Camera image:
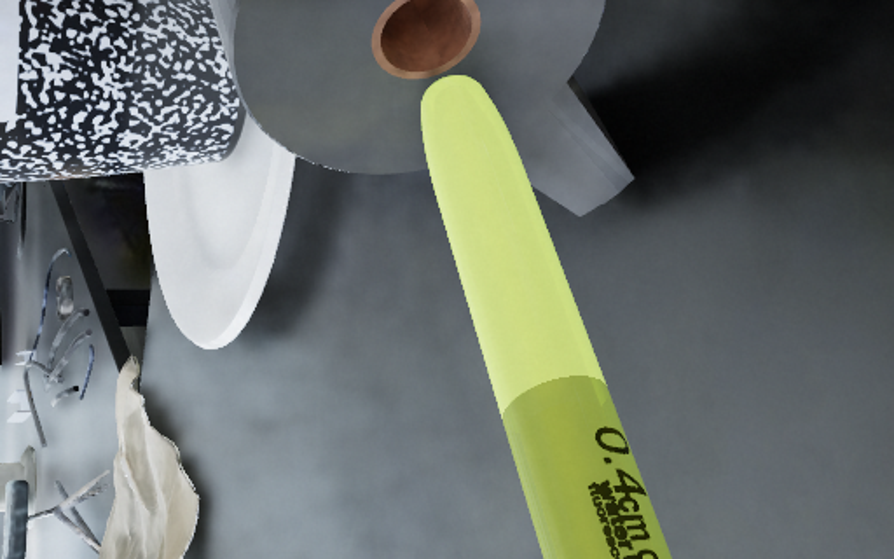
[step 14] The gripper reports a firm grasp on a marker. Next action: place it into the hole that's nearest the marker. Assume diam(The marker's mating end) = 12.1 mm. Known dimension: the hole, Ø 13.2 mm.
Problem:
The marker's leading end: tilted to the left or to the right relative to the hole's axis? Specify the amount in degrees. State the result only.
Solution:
right, 4.8°
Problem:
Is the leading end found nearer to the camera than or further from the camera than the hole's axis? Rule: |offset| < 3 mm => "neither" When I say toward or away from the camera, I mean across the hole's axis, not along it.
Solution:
further
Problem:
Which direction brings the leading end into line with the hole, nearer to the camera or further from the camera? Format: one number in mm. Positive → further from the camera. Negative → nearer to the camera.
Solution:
-8
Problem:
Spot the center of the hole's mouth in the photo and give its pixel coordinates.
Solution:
[426, 34]
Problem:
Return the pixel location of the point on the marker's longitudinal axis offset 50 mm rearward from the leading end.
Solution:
[552, 398]
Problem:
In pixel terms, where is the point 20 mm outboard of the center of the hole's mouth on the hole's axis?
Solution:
[473, 132]
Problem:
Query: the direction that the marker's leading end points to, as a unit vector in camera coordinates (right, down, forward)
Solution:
[-0.23, -0.79, 0.57]
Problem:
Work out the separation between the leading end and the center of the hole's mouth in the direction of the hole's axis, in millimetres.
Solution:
5 mm
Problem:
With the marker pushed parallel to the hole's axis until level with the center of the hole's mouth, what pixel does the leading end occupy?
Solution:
[440, 74]
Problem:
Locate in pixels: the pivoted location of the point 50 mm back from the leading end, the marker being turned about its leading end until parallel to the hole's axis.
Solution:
[587, 384]
